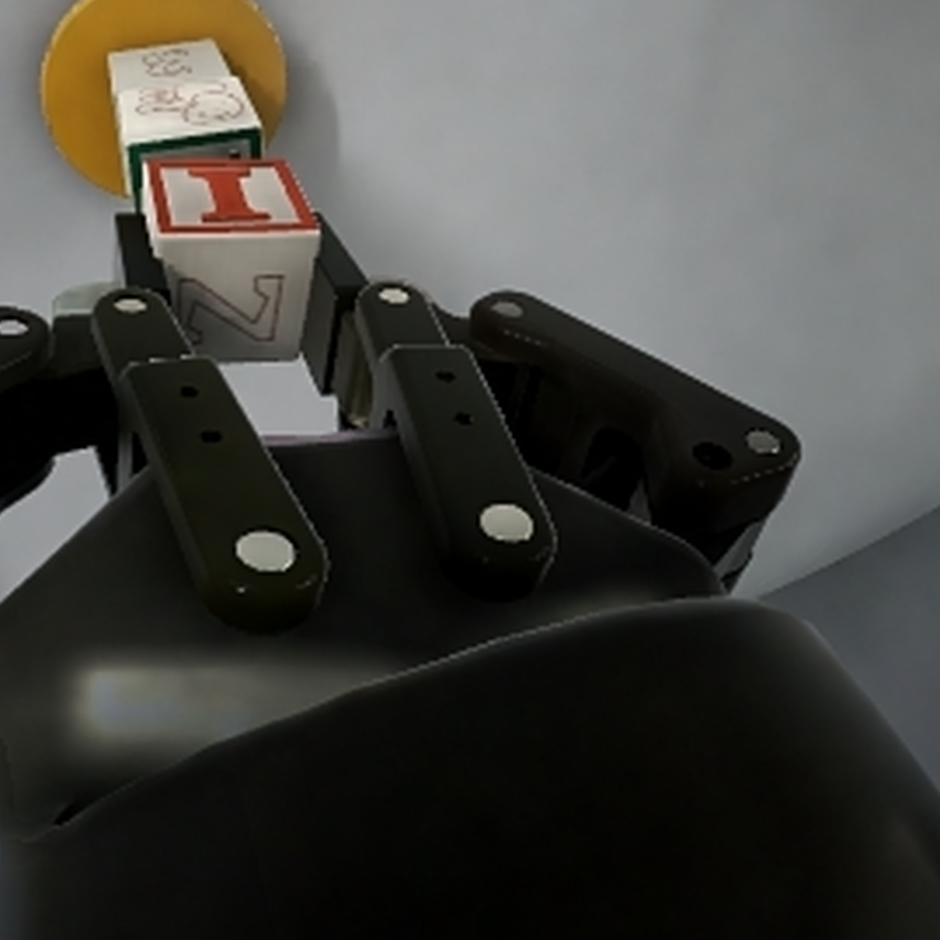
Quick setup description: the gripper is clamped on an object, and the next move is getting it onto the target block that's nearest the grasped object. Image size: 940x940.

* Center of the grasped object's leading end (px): (210, 221)
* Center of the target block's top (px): (199, 195)
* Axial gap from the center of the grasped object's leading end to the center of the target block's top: 0.79 cm
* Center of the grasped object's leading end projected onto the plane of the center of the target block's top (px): (205, 203)

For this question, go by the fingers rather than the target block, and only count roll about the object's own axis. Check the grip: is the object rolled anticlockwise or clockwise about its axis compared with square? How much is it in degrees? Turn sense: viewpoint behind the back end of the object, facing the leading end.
0°

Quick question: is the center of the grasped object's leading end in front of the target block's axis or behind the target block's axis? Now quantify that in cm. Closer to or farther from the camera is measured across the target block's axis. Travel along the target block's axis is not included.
0.24 cm behind

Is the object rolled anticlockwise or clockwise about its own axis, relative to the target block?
Clockwise

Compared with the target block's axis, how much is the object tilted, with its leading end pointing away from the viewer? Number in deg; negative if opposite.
0
